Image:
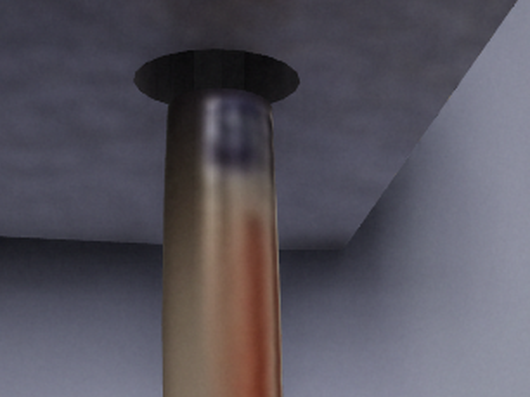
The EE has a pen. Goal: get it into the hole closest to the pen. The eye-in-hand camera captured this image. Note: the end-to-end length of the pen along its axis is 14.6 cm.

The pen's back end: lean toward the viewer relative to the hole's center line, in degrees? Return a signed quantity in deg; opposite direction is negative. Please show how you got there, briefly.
If it were straight, the pen would be seen about 68° from end-on
It's seen about 67° from end-on
Its back end leans 68 - 67 = 1° toward the viewer, so its leading end points away from the viewer
Final answer: 1
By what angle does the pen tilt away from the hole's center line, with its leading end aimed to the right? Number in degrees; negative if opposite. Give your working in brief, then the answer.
Leading end at (219, 107)
20 mm back along its center line: (223, 326)
If it were straight, that would be at (218, 327)
The difference has a component of 5.7 px to the right
At about 11.51 px/mm, that's 5.7 / 11.51 = 0.5 mm
Its back end leans asin(0.5 / 20) = 1° that way, so its leading end points to the left
Final answer: -1
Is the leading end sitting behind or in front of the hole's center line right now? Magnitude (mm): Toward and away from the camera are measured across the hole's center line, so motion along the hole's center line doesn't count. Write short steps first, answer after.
Leading end at (219, 107), hole at (216, 81)
Gap along the axis ≈ 3.2 mm
Pushed straight in, it lands at (219, 72)
Its miss has a component of 8.6 px toward the viewer
Scale that way ≈ 4.63 px/mm
Offset = 8.6 / 4.63 = 1.9 mm
Final answer: 1.9 mm in front
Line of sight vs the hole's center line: 67°
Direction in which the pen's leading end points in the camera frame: [-0.02, -0.99, 0.15]
